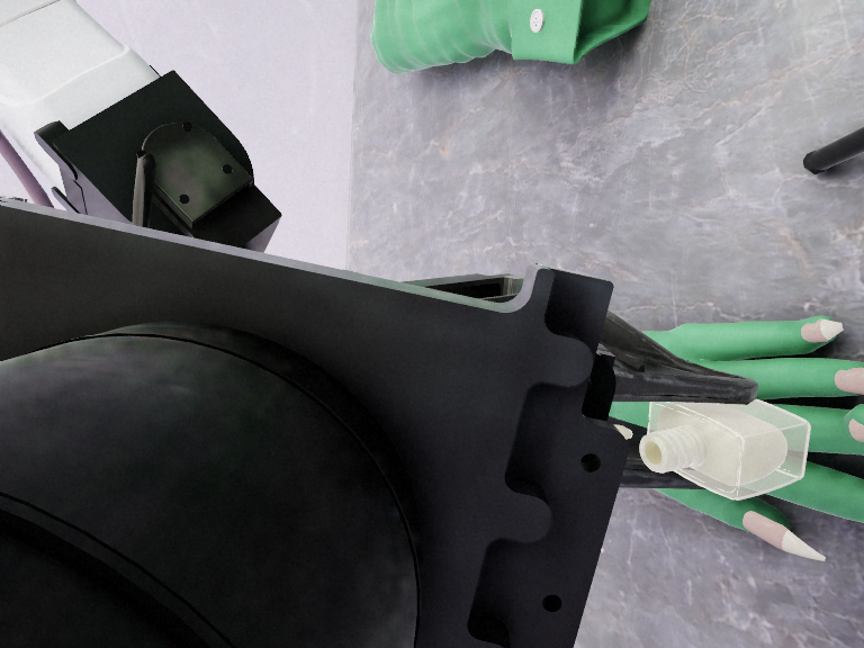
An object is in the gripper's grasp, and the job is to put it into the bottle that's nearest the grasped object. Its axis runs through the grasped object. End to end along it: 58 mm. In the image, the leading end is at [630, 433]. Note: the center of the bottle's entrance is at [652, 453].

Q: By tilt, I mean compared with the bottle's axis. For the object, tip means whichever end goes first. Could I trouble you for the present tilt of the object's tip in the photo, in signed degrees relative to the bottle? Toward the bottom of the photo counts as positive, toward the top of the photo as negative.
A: +13°

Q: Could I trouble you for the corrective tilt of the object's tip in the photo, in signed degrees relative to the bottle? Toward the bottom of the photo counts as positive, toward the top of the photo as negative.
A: -13°

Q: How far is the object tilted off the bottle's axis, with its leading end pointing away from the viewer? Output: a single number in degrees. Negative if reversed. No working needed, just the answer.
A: -2

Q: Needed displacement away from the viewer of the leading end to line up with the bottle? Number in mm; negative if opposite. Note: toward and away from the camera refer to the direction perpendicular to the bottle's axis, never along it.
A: -3.3

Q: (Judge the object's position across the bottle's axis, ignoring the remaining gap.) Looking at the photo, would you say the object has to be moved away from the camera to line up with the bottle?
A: No

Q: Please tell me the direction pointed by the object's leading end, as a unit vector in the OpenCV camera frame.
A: [0.93, 0.17, 0.32]

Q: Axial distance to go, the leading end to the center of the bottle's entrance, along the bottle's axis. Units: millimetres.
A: 3.4 mm

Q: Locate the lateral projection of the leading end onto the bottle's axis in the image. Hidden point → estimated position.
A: [643, 454]

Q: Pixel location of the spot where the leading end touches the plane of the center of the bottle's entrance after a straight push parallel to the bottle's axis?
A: [639, 432]

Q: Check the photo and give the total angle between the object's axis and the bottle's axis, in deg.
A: 14
